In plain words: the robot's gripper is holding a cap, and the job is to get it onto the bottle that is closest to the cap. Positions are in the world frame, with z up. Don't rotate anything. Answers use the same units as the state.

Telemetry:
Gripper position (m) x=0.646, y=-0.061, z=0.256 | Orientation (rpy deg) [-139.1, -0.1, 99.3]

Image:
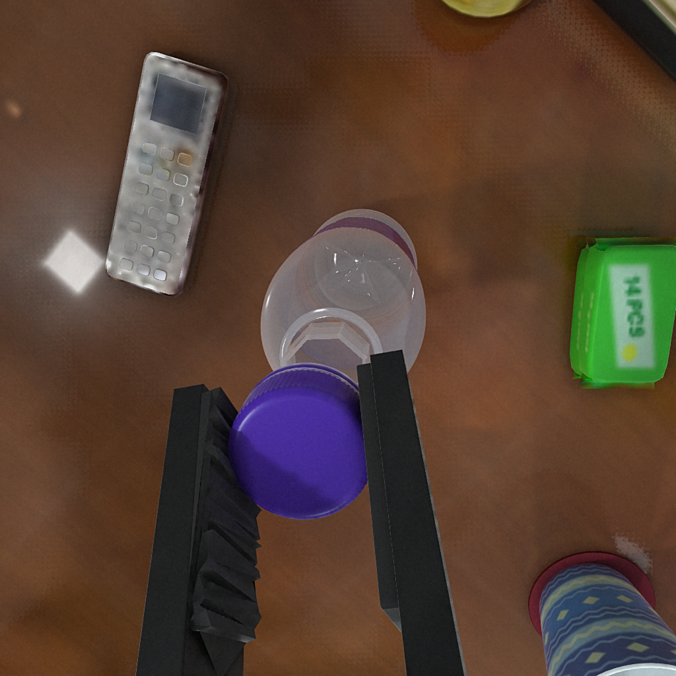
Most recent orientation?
[-139.1, -0.1, 99.3]
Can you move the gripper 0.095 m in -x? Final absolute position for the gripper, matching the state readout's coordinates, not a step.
x=0.551, y=-0.061, z=0.256
